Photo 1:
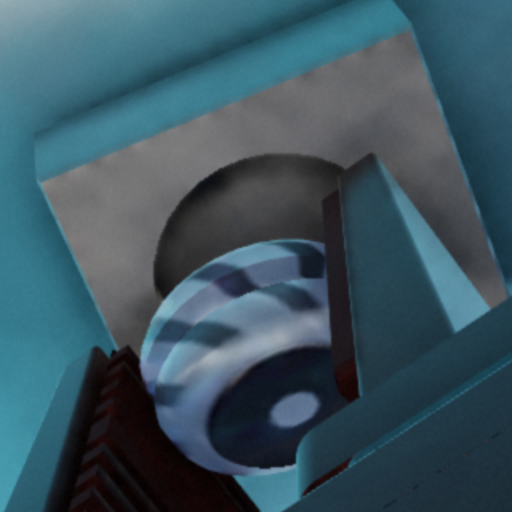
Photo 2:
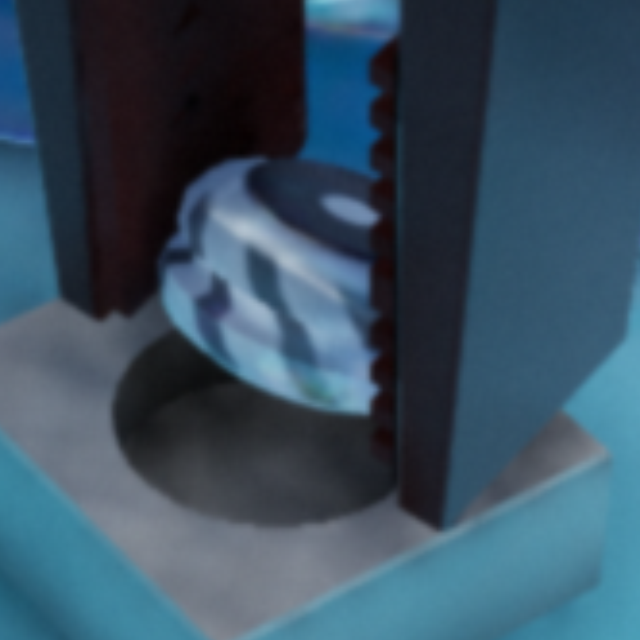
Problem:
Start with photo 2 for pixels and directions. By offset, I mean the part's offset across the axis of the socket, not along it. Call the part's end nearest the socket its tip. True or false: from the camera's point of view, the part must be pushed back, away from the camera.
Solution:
True
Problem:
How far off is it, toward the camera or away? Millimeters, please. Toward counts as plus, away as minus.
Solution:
+3.2 mm
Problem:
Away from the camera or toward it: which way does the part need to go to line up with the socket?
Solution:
away
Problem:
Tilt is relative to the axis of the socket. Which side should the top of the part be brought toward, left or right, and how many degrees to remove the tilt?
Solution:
Left, 18°
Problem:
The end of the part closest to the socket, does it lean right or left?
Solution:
It leans left.
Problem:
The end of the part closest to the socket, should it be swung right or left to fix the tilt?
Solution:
It should be swung right.
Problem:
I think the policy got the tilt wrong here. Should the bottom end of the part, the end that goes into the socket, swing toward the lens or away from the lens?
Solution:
away
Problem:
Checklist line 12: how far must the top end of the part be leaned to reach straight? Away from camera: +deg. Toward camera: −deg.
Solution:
-18°
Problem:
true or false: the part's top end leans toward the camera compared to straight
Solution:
false
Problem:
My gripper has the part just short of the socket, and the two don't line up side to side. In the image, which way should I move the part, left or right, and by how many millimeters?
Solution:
Left, 1.4 mm
